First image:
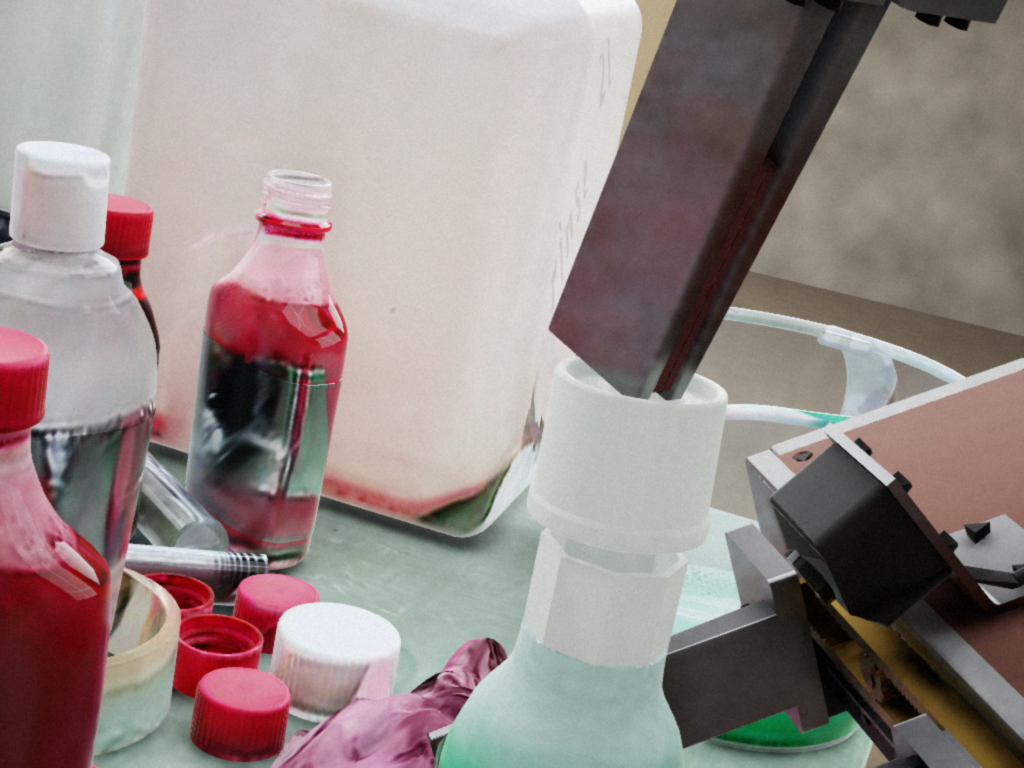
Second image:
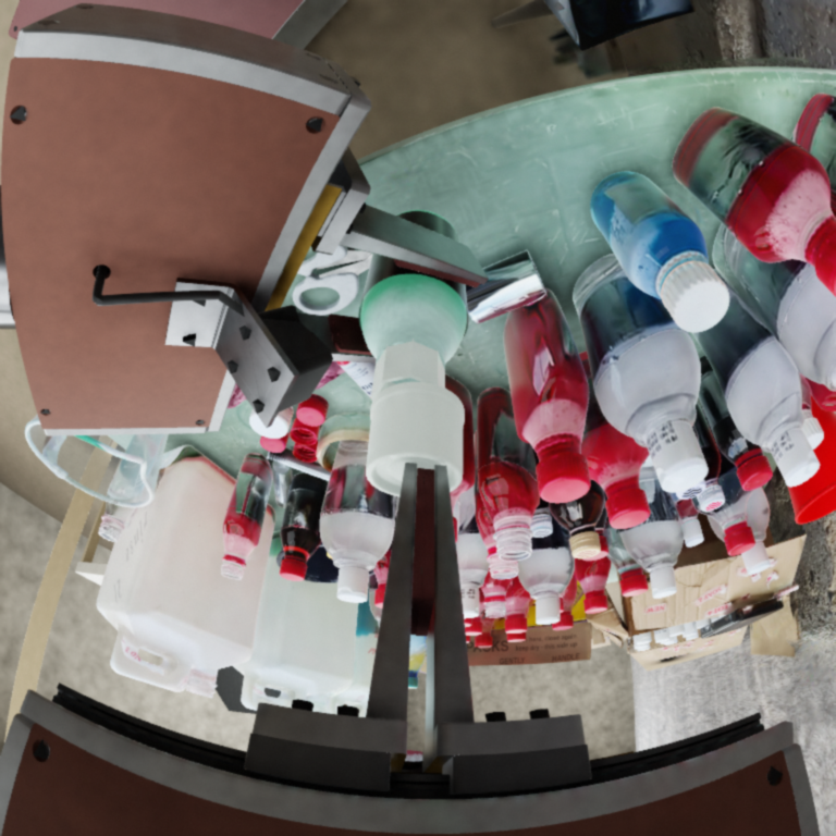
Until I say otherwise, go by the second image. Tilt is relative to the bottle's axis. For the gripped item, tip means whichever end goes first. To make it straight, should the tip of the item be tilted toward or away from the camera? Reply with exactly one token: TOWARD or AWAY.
AWAY

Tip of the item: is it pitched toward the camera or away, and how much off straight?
Toward, 3°

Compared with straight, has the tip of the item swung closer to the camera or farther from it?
closer

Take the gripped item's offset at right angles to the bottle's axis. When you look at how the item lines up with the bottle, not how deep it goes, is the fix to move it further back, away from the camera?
Yes

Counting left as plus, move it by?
3.4 mm

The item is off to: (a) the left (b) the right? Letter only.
b
